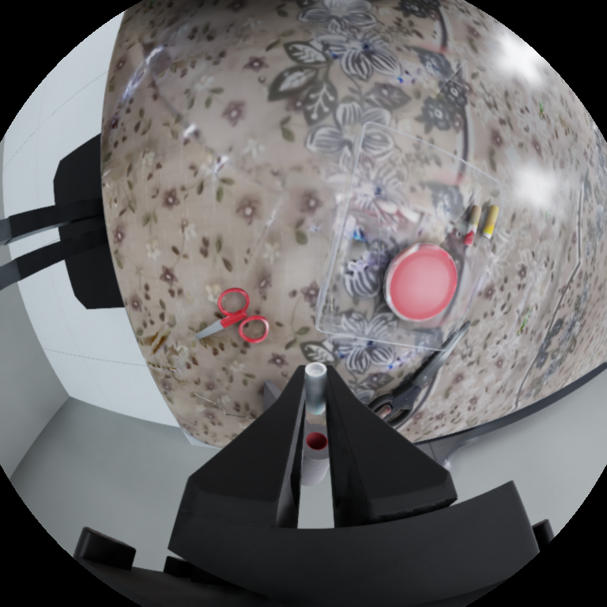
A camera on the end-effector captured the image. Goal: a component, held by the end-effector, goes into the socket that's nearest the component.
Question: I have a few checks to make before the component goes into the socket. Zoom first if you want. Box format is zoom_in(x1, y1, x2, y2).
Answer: zoom_in(250, 350, 380, 480)
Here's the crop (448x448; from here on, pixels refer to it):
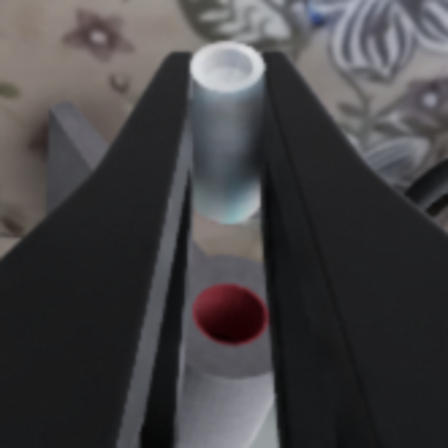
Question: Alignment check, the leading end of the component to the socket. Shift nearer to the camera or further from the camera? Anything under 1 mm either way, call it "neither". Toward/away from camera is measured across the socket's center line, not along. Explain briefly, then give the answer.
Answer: Leading end at [225, 200], socket at [230, 314]
Gap along the axis ≈ 23.7 mm
Pushed straight in, it lands at [202, 287]
Its miss has a component of 18.3 px further from the camera
Scale that way ≈ 4.78 px/mm
Offset = 18.3 / 4.78 = 3.8 mm
Answer: Nearer
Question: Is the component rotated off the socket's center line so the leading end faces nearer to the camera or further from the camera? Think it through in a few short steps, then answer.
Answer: Leading end at [225, 200]
20 mm back along its center line: [226, 110]
If it were straight, that would be at [250, 105]
The difference has a component of 9.4 px nearer to the camera
At about 5.03 px/mm, that's 9.4 / 5.03 = 1.9 mm
Its rear end leans asin(1.9 / 20) = 5° that way, so its leading end points further from the camera
Answer: Further
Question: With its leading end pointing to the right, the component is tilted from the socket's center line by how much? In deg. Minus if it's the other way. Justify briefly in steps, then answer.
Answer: Leading end at [225, 200]
20 mm back along its center line: [226, 110]
If it were straight, that would be at [250, 105]
The difference has a component of 21.0 px to the left
At about 7.51 px/mm, that's 21.0 / 7.51 = 2.8 mm
Its rear end leans asin(2.8 / 20) = 8° that way, so its leading end points to the right
Answer: +8
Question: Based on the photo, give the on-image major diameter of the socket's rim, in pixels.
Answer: 70 px
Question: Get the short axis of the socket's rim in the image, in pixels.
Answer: 56 px
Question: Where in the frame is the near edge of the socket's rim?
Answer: [222, 341]
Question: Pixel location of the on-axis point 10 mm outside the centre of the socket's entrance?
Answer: [241, 281]
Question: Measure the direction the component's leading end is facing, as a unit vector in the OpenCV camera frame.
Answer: [0.03, 0.89, 0.46]
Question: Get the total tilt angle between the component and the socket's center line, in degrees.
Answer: 10°
